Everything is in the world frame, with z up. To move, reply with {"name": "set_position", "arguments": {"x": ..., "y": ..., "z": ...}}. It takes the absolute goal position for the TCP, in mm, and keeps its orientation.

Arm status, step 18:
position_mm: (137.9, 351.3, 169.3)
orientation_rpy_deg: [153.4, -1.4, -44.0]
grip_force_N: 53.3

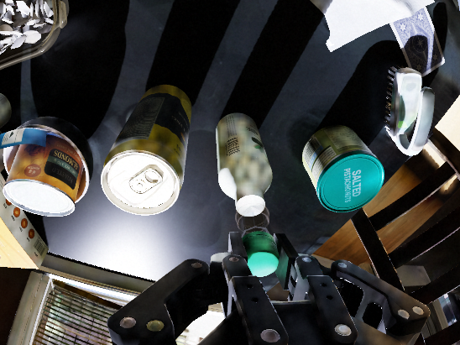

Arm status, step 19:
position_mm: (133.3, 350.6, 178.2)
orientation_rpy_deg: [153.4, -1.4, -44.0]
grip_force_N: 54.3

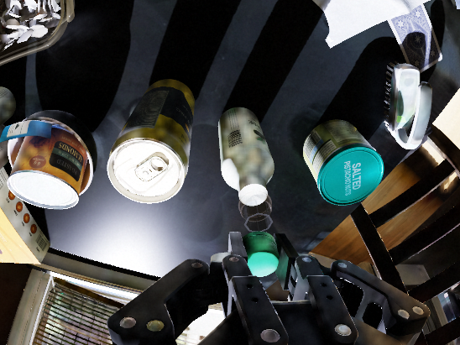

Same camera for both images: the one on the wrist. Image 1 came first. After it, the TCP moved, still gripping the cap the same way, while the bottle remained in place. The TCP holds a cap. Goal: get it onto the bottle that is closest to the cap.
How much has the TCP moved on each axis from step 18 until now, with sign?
(-4.6, -0.7, 8.9)
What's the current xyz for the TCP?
(133.3, 350.6, 178.2)
